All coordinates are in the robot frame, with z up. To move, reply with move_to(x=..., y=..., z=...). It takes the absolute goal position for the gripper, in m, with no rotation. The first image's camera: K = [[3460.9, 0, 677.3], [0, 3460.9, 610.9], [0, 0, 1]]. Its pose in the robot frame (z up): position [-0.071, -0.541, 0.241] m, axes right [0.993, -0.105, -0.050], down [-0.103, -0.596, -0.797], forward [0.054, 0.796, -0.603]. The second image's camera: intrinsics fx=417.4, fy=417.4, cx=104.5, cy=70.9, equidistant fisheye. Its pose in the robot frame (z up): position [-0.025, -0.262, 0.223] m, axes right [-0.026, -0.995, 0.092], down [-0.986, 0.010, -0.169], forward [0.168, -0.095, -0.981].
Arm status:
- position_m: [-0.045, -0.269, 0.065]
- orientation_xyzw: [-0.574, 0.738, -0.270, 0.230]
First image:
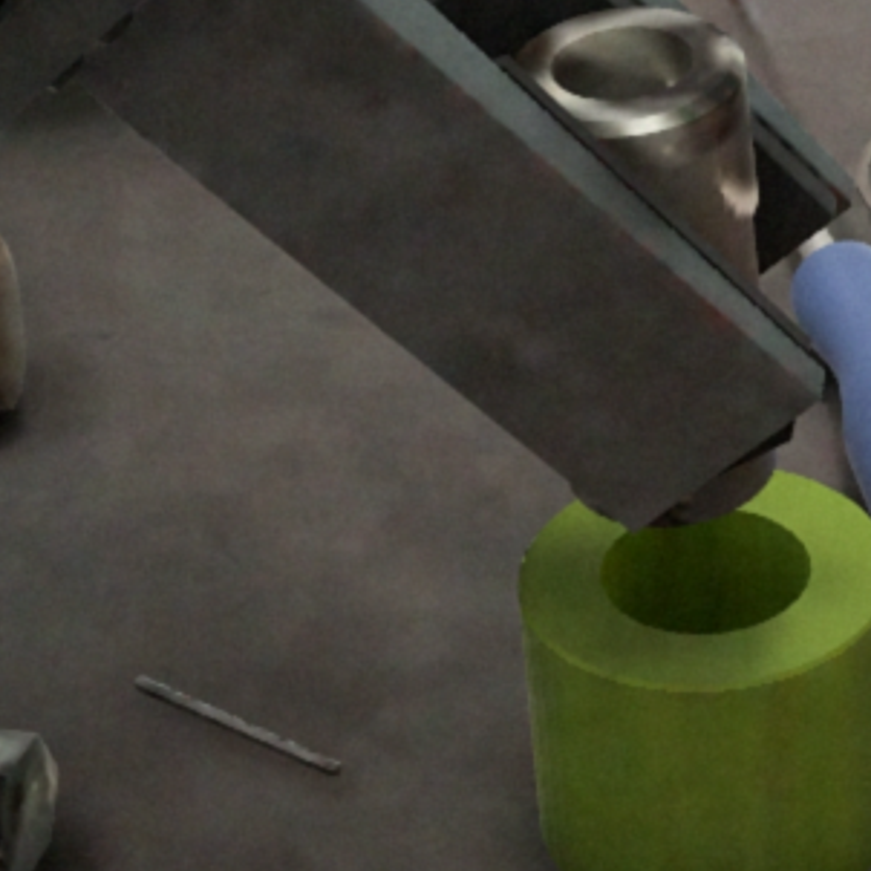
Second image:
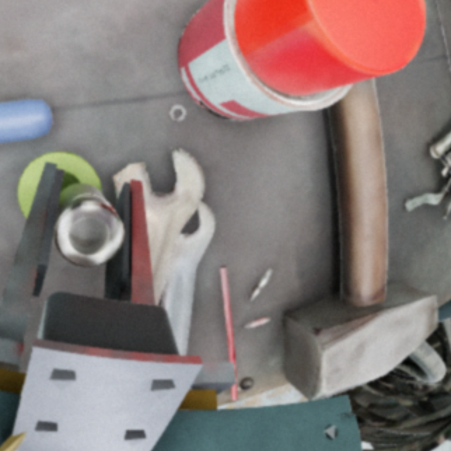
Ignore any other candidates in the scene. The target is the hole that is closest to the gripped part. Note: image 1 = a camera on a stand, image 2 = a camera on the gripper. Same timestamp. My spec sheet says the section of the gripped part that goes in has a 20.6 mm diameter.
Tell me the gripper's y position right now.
-0.269 m
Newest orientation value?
[-0.574, 0.738, -0.270, 0.230]
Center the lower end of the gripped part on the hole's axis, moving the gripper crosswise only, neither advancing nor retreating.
move_to(x=-0.042, y=-0.260, z=0.065)
